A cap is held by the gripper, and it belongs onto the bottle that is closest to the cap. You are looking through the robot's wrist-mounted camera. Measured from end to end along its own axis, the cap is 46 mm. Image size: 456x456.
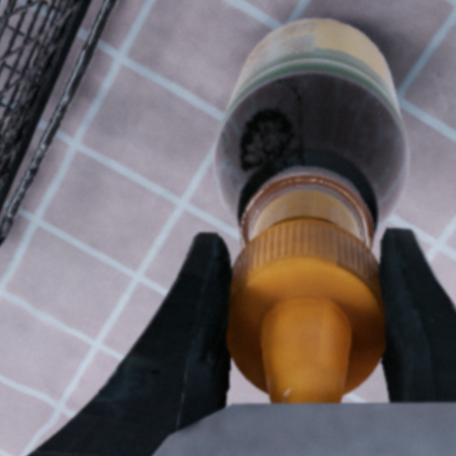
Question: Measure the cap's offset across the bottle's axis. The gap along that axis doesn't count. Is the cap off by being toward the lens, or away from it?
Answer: Toward the lens, 2 mm.

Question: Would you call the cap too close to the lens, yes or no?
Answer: Yes

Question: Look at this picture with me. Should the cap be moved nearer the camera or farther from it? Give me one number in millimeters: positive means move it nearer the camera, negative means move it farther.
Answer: -2 mm

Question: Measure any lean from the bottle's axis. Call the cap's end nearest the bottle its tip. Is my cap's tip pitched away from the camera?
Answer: Yes.

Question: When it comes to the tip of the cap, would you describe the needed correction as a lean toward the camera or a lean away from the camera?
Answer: Toward

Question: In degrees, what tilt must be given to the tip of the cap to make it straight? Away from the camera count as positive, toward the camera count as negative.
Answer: -4°
